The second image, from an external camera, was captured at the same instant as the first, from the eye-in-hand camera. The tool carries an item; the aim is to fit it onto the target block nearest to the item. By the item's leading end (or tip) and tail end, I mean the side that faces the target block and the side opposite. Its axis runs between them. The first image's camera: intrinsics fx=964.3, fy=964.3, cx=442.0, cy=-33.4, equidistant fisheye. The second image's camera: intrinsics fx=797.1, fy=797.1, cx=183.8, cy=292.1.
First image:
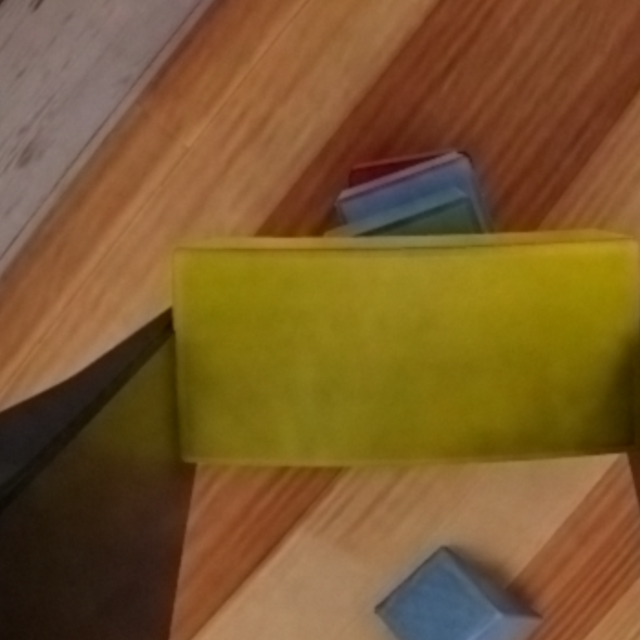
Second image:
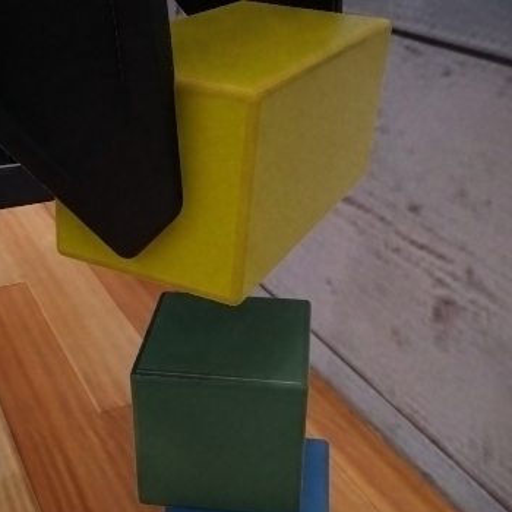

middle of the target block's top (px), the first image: (420, 299)
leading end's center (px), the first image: (408, 327)
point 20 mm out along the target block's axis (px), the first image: (425, 322)
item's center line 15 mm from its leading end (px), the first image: (408, 343)
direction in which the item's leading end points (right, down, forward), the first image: [-0.04, 0.22, 0.97]
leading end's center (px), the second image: (232, 211)
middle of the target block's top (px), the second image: (226, 332)
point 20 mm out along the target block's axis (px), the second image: (227, 227)
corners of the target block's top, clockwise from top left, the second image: (160, 288), (311, 297), (308, 385), (128, 372)
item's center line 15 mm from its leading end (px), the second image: (239, 122)
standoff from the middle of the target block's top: 21.8 mm
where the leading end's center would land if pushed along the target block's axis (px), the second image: (231, 324)
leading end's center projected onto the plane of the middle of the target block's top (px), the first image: (404, 302)

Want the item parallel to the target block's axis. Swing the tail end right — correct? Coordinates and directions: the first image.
yes

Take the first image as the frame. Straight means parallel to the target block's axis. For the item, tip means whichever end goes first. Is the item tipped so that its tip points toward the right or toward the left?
Its tip points toward the right.

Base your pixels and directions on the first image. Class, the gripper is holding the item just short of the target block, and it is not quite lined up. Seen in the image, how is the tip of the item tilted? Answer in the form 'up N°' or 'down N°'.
down 4°

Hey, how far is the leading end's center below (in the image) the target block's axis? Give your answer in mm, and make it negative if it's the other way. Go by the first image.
0.5

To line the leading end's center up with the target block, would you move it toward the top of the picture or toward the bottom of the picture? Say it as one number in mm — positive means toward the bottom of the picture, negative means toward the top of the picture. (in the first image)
-0.5

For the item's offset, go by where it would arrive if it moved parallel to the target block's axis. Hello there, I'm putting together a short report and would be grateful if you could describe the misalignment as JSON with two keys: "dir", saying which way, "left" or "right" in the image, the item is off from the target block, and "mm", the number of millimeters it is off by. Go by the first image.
{"dir": "left", "mm": 2.7}

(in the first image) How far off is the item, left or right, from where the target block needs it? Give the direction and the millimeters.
2.7 mm left

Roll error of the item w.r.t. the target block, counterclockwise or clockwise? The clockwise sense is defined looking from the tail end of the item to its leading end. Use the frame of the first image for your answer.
clockwise

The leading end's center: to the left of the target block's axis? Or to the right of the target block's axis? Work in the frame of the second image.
right

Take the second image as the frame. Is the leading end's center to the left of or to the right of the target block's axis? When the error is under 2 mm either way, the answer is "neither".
neither
